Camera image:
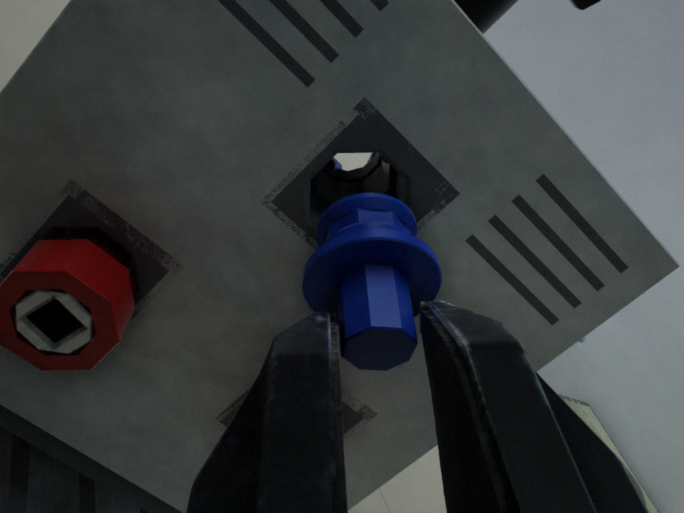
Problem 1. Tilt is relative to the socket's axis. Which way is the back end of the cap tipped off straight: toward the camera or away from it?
The back end is tipped away from the camera.

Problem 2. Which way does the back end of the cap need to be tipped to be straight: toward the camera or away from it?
The back end needs to be tipped toward the camera.

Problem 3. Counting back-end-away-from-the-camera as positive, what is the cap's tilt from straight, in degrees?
19 degrees

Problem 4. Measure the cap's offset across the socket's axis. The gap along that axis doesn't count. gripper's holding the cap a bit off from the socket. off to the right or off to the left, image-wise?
to the right

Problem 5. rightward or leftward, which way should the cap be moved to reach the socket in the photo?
leftward

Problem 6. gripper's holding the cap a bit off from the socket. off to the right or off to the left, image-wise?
to the right
